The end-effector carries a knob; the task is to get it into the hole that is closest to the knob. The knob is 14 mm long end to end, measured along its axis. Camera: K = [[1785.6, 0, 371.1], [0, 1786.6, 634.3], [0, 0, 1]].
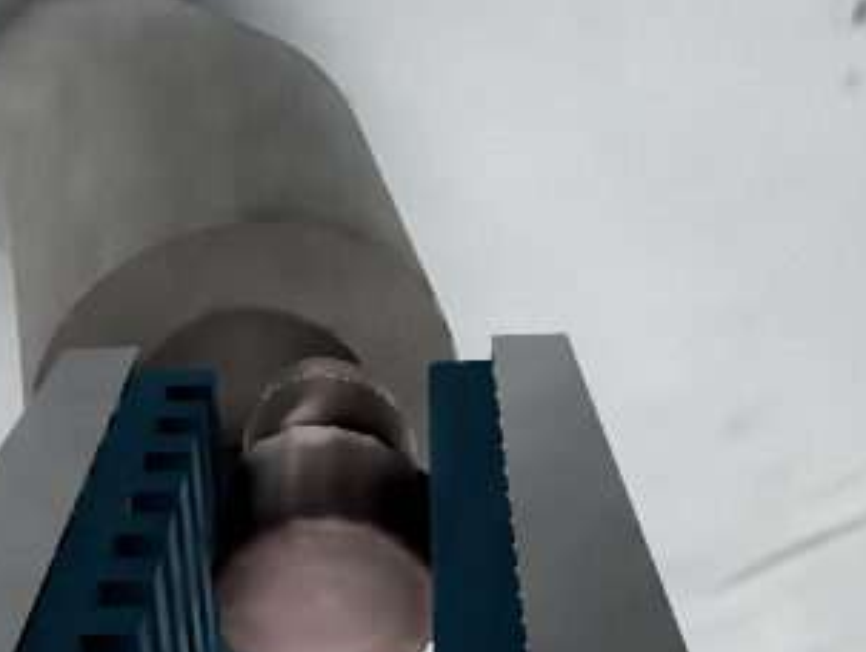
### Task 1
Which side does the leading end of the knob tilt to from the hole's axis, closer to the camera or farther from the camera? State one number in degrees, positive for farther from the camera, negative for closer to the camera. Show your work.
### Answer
If it were straight, the knob would be seen about 34° from end-on
It's seen about 39° from end-on
Its rear end leans 39 - 34 = 5° farther from the camera, so its leading end points closer to the camera
=> -5
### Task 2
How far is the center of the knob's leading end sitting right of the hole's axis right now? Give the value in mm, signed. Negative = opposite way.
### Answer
4.2
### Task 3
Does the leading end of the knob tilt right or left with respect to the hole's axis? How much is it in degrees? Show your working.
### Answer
Leading end at [328, 411]
10 mm back along its center line: [322, 547]
If it were straight, that would be at [365, 526]
The difference has a component of 46.6 px left
At about 21.25 px/mm, that's 46.6 / 21.25 = 2.2 mm
Its rear end leans asin(2.2 / 10) = 13° that way, so its leading end points right
=> right, 13°
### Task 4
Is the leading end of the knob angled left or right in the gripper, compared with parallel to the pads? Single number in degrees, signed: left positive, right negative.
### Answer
0
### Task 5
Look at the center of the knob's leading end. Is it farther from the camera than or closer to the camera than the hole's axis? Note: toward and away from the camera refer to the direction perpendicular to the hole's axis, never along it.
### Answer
closer
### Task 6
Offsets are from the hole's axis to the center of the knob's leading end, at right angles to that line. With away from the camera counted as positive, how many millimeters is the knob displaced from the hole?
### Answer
-4.5 mm
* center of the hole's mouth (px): [248, 419]
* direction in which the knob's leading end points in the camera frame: [0.01, -0.72, 0.69]
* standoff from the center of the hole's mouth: 8.2 mm
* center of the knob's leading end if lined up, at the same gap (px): [270, 503]
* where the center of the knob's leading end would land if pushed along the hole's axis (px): [302, 331]
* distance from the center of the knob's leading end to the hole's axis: 6.2 mm
